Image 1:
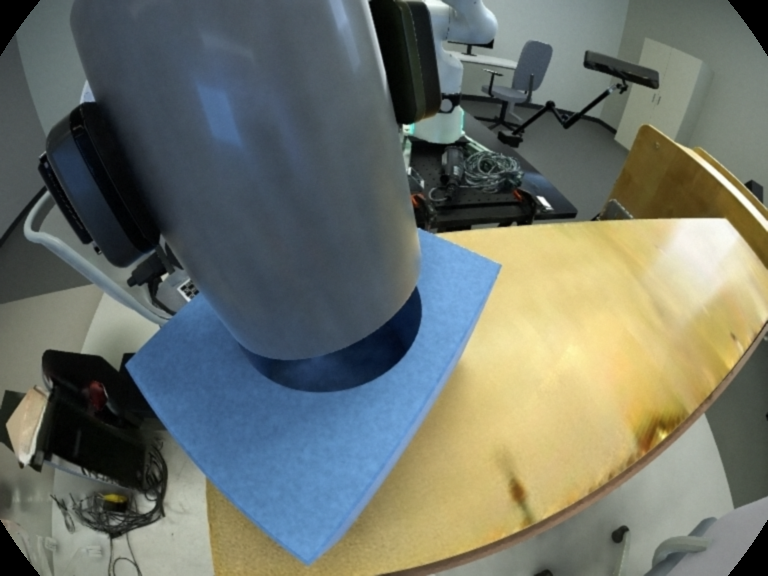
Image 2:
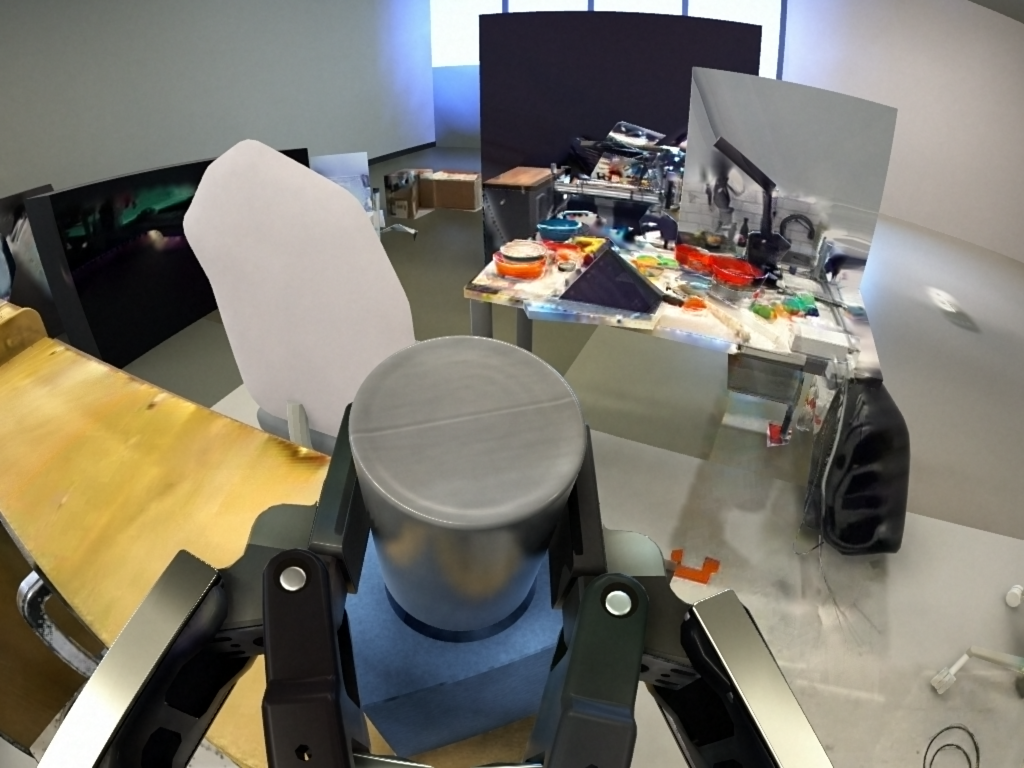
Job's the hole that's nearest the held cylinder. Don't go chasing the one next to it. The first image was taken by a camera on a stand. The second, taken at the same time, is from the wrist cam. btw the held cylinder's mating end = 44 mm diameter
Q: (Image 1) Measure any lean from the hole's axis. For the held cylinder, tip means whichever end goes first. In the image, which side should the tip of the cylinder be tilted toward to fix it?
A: Left
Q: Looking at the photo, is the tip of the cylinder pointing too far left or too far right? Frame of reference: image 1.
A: It's pointing too far right.
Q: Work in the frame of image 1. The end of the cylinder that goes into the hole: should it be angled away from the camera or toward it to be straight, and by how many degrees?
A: Away from the camera, 10.3°
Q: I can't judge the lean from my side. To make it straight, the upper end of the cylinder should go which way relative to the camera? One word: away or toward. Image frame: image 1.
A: toward
